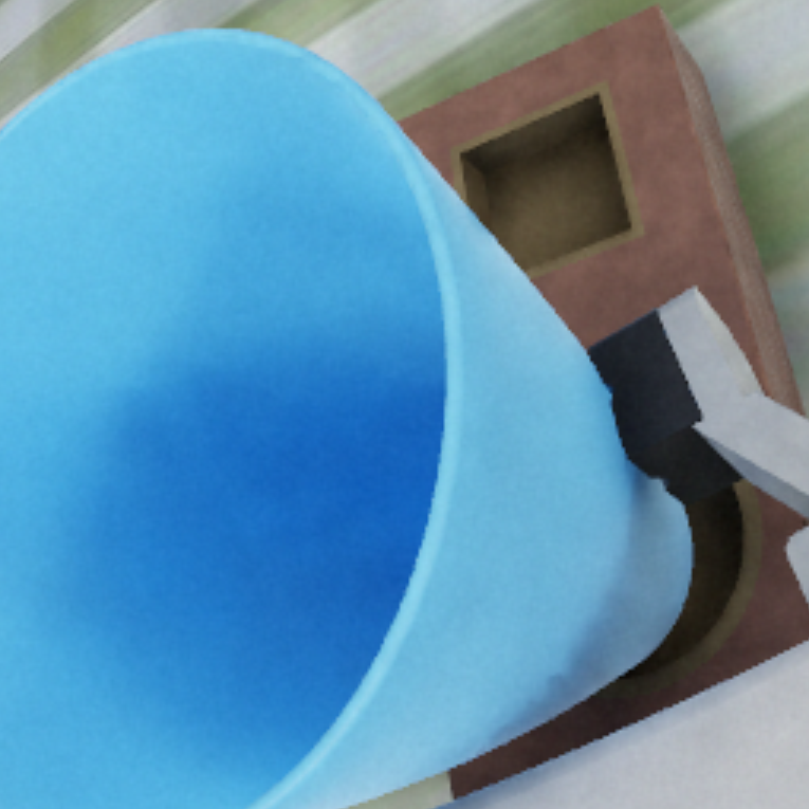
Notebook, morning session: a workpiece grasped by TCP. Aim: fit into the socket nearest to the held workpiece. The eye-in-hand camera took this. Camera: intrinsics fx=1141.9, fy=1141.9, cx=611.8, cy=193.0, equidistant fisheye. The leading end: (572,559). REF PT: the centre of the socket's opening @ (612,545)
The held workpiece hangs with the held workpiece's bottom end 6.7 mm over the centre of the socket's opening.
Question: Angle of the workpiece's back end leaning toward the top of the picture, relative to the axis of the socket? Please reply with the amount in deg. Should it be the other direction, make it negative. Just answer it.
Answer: -3
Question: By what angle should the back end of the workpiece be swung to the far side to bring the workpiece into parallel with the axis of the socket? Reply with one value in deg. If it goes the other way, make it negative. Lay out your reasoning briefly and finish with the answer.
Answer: If it were straight, the workpiece would be seen about 27° from end-on
It's seen about 23° from end-on
Its back end leans 27 - 23 = 4° to the near side, so its leading end points to the far side
Answer: +4
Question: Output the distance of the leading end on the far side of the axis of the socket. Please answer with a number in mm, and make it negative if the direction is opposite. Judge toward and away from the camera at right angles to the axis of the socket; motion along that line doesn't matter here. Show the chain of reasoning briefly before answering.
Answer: Leading end at (572,559), socket at (612,545)
Gap along the axis ≈ 6.7 mm
Pushed straight in, it lands at (589,565)
Its miss has a component of 14.1 px to the far side
Scale that way ≈ 5.25 px/mm
Offset = 14.1 / 5.25 = 2.7 mm
Answer: +2.7
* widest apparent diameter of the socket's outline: 269 px
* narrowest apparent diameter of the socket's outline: 245 px
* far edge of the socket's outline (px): (502,502)
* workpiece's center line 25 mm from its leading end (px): (507,544)
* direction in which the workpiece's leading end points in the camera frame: [0.35, 0.38, 0.86]
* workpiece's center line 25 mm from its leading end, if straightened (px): (501,533)
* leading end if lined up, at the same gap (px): (596,538)
